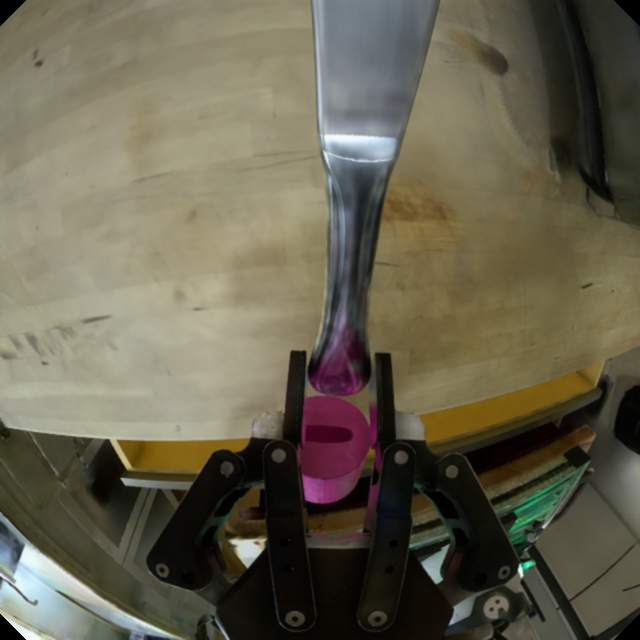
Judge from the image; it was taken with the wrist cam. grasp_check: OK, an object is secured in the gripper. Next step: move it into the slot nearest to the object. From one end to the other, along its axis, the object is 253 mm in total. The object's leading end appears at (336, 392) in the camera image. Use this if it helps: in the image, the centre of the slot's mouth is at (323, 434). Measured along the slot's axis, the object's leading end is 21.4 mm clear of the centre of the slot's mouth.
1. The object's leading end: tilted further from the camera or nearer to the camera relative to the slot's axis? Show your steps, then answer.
If it were straight, the object would be seen about 35° from end-on
It's seen about 21° from end-on
Its rear end leans 35 - 21 = 14° nearer to the camera, so its leading end points further from the camera
Answer: Further
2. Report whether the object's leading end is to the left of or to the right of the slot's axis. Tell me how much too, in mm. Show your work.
Leading end at (336, 392), slot at (323, 434)
Gap along the axis ≈ 21.4 mm
Pushed straight in, it lands at (335, 413)
Its miss has a component of 10.4 px to the right
Scale that way ≈ 1.81 px/mm
Offset = 10.4 / 1.81 = 5.7 mm
Answer: Right, 5.7 mm
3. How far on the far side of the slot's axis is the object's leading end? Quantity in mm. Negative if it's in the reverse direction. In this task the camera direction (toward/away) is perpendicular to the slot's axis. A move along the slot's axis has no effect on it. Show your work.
Leading end at (336, 392), slot at (323, 434)
Gap along the axis ≈ 21.4 mm
Pushed straight in, it lands at (335, 413)
Its miss has a component of 20.9 px further from the camera
Scale that way ≈ 1.56 px/mm
Offset = 20.9 / 1.56 = 13.4 mm
Answer: 13.4
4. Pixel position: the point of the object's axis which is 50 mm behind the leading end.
(342, 344)
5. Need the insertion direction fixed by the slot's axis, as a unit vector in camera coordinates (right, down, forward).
[-0.01, 0.75, 0.66]
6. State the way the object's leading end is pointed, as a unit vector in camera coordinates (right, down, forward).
[0.01, 0.56, 0.83]
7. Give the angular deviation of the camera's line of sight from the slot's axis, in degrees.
27°
